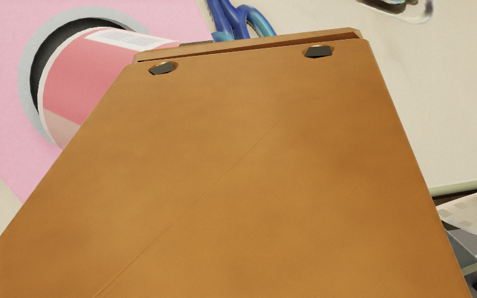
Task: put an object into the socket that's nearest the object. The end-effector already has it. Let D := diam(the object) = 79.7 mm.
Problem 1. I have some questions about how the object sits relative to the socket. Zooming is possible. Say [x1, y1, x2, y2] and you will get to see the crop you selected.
[0, 0, 240, 240]
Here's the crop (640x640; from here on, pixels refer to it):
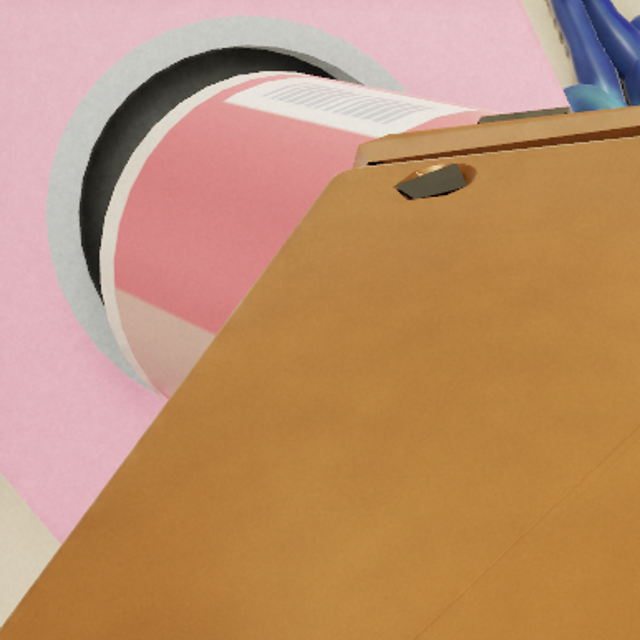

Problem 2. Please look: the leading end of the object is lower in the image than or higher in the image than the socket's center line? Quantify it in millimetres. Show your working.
Leading end at (279, 256), socket at (268, 225)
Gap along the axis ≈ 17.1 mm
Pushed straight in, it lands at (259, 248)
Its miss has a component of 24.7 px down in the image
Scale that way ≈ 4.26 px/mm
Offset = 24.7 / 4.26 = 5.8 mm
=> lower, 5.8 mm

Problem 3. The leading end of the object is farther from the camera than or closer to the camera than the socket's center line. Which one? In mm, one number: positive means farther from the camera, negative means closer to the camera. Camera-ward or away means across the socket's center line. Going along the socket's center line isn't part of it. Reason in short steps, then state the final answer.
Leading end at (279, 256), socket at (268, 225)
Gap along the axis ≈ 17.1 mm
Pushed straight in, it lands at (259, 248)
Its miss has a component of 0.2 px closer to the camera
Scale that way ≈ 4.36 px/mm
Offset = 0.2 / 4.36 = 0.0 mm
=> 0.0

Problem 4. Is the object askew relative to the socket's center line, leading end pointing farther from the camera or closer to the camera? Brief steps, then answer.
Leading end at (279, 256)
10 mm back along its center line: (304, 265)
If it were straight, that would be at (292, 261)
The difference has a component of 14.1 px farther from the camera
At about 4.63 px/mm, that's 14.1 / 4.63 = 3.0 mm
Its back end leans asin(3.0 / 10) = 17° that way, so its leading end points closer to the camera
=> closer
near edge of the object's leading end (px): (112, 193)
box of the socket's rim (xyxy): [80, 45, 431, 392]
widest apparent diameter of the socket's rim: 355 px
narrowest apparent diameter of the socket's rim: 344 px
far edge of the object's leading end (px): (410, 305)
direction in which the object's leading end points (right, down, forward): [-0.74, -0.28, 0.62]
